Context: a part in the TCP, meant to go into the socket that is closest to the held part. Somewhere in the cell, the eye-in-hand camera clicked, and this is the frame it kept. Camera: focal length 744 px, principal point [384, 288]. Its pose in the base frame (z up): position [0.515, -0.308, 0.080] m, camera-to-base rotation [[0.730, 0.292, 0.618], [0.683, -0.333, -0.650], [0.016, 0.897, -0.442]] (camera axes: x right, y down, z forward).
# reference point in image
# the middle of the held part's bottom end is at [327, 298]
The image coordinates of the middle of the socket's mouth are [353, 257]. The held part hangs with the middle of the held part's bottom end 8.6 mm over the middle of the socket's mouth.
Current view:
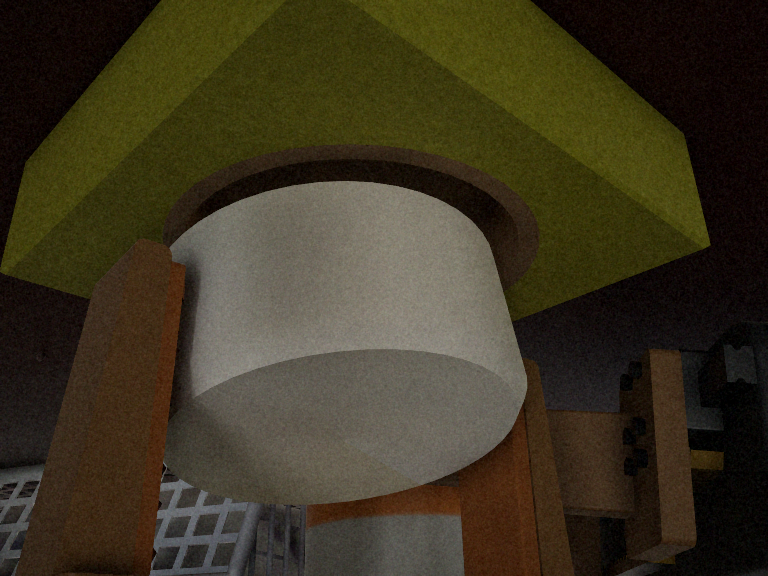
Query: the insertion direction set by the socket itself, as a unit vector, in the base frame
[0.00, 0.00, -1.00]
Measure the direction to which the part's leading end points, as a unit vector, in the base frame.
[0.02, -0.19, -0.98]
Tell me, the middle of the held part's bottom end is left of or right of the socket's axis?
left
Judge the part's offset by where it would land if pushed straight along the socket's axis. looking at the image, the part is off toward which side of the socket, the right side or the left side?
the left side
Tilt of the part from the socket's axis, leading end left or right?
left
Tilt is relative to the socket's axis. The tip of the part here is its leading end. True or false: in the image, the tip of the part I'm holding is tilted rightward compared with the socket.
False
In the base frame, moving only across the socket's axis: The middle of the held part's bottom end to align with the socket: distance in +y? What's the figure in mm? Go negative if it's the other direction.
+1
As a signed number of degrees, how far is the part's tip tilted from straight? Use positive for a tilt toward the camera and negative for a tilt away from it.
-9.0°
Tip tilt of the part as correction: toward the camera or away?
As correction, the tip should be tilted 9.0° toward the camera.
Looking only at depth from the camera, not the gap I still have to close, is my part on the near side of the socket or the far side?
It's on the near side.
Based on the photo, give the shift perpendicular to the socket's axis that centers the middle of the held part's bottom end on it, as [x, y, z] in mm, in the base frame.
[4.5, 0.6, 0.0]
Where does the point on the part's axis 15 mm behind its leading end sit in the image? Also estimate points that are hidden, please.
[337, 386]
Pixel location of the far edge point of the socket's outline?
[350, 323]
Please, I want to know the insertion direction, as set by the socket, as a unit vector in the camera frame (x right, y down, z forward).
[-0.02, -0.90, 0.44]
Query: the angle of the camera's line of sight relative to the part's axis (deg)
55.6
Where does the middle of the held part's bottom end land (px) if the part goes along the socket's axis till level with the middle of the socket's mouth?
[328, 249]
